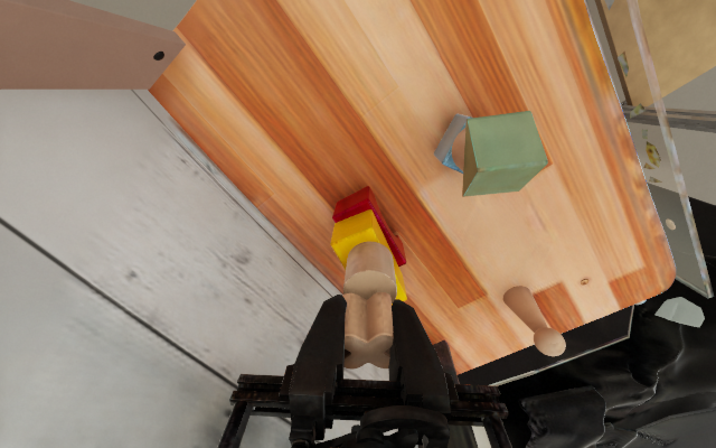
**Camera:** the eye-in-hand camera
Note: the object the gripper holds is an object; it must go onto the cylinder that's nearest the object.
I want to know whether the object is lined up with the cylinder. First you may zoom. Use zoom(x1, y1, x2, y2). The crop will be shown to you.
zoom(310, 250, 430, 370)
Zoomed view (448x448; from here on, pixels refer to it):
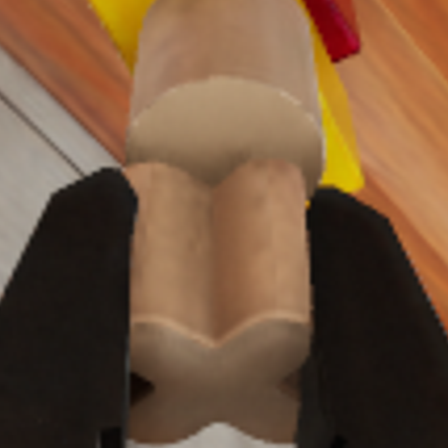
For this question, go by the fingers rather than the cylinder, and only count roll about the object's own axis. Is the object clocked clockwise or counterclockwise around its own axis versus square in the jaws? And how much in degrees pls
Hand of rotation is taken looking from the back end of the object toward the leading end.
7° counterclockwise
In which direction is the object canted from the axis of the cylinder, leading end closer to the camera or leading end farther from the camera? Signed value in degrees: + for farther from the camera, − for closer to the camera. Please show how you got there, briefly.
If it were straight, the object would be seen about 44° from end-on
It's seen about 49° from end-on
Its back end leans 49 - 44 = 5° farther from the camera, so its leading end points closer to the camera
Final answer: -5
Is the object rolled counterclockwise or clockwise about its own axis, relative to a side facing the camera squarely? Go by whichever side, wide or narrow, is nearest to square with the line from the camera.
counterclockwise
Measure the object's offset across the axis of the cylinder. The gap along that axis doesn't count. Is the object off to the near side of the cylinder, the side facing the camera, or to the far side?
far
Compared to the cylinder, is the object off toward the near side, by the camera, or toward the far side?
Toward the far side, 10.6 mm.
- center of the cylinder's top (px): [225, 160]
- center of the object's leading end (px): [214, 225]
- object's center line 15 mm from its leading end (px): [214, 316]
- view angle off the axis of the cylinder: 41°
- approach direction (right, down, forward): [0.04, -0.45, 0.89]
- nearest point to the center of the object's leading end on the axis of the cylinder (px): [225, 168]
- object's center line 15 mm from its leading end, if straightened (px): [213, 310]
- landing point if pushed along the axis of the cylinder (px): [214, 217]
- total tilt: 5°
